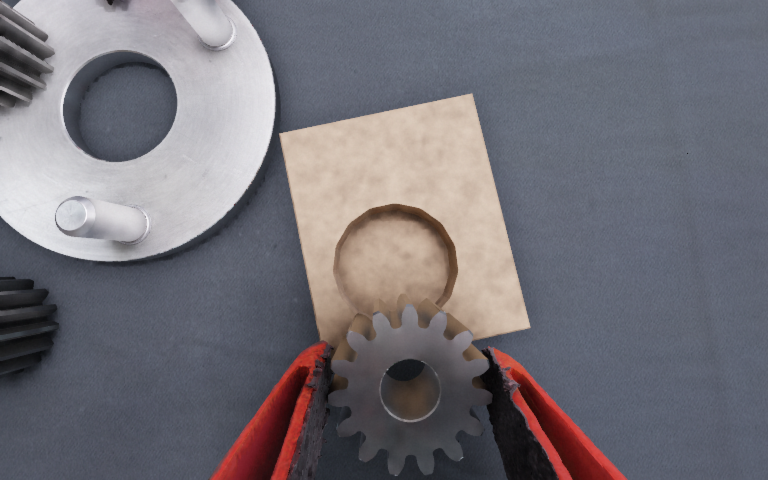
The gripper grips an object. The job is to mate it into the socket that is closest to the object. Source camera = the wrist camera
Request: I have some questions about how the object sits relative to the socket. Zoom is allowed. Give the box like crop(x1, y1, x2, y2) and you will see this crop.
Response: crop(160, 40, 600, 480)
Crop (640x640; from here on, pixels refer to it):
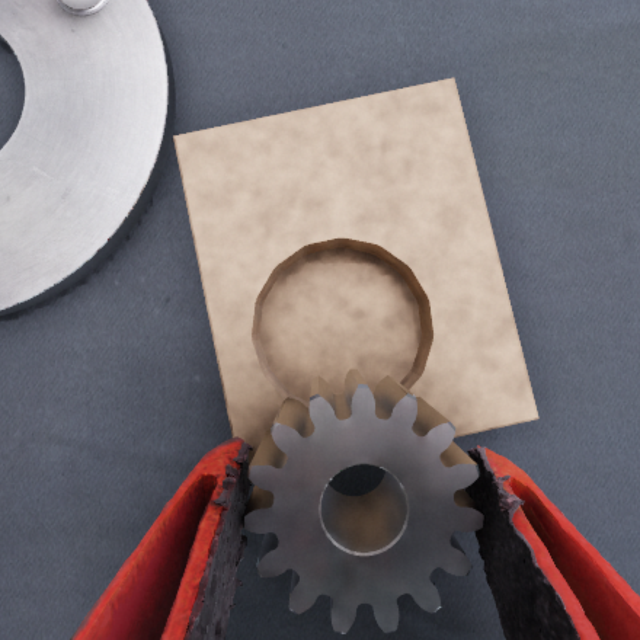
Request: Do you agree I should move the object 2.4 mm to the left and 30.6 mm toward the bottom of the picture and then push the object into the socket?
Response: No. That move goes the wrong way. Shift the object 2.4 mm to the left and 30.6 mm toward the top of the picture. Then push it straight in.
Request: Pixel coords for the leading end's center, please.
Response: (353, 462)
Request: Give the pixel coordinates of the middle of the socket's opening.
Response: (342, 327)
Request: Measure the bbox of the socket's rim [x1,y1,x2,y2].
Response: [252, 237, 432, 419]
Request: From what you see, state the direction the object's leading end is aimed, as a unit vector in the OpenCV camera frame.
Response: [-0.01, 0.06, 1.00]
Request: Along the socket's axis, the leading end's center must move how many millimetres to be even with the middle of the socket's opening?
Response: Hard to tell from nearly end-on: roughly 0 to 11 mm. A look from the side would help.
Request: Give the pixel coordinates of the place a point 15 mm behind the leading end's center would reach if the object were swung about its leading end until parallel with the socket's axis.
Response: (358, 485)
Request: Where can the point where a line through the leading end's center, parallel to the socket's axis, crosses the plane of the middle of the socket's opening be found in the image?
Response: (353, 458)
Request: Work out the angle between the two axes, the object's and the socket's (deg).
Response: 1 deg
